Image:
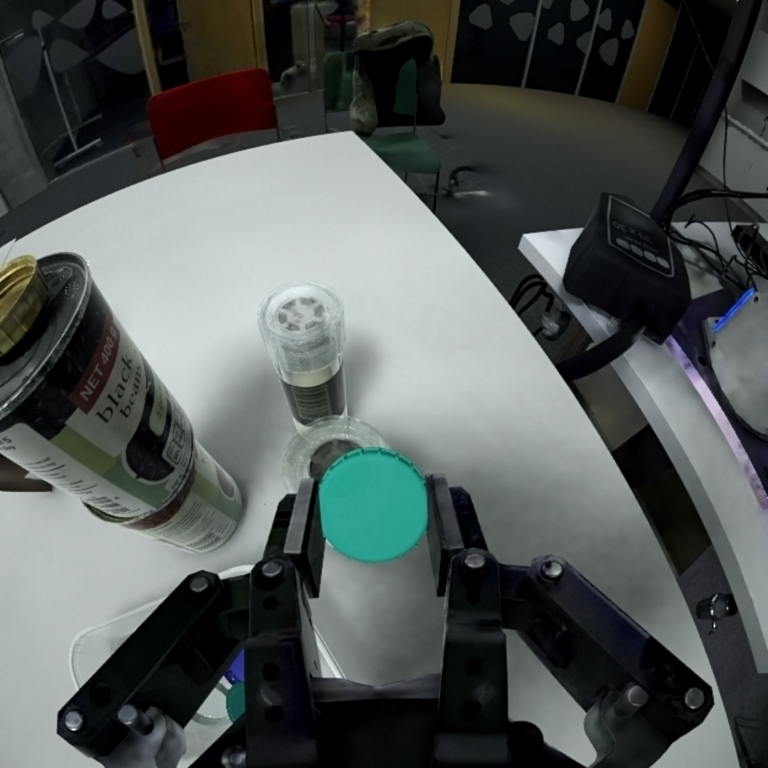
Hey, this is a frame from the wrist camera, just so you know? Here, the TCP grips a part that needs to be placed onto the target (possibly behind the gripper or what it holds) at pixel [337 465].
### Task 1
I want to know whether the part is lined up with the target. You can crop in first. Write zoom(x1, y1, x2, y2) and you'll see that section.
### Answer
zoom(220, 350, 580, 710)
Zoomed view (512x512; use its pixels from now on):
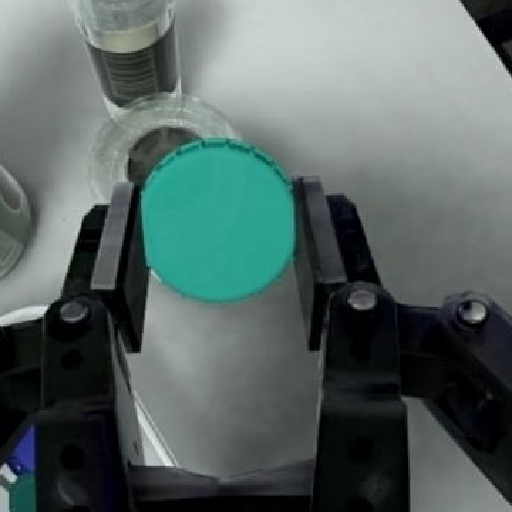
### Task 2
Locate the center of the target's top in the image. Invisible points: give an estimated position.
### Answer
(166, 164)
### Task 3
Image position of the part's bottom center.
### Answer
(218, 217)
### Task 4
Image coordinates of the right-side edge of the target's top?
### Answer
(248, 156)
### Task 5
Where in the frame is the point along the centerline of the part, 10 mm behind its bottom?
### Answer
(217, 227)
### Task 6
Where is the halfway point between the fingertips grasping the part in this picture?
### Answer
(217, 212)
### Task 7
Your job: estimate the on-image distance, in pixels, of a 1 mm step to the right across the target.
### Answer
3.5
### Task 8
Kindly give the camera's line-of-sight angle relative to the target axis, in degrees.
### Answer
20
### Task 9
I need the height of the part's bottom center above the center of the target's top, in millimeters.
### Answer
12.7
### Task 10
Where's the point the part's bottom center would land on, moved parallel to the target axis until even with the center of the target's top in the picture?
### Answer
(217, 228)
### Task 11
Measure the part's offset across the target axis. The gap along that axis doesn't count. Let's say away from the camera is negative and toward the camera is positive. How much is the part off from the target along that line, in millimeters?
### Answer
+20.4 mm
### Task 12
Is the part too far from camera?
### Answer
No
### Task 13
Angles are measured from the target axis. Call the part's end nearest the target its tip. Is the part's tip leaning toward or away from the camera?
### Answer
It's leaning away from the camera.
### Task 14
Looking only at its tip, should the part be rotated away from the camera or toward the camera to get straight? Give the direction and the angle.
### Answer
Toward the camera, 28°
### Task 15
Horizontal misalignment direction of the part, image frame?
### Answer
right
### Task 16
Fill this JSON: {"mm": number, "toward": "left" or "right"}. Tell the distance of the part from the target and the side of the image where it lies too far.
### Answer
{"mm": 12.4, "toward": "right"}
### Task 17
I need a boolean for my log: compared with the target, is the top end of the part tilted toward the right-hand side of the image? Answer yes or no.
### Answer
no
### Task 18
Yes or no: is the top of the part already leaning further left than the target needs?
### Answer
yes
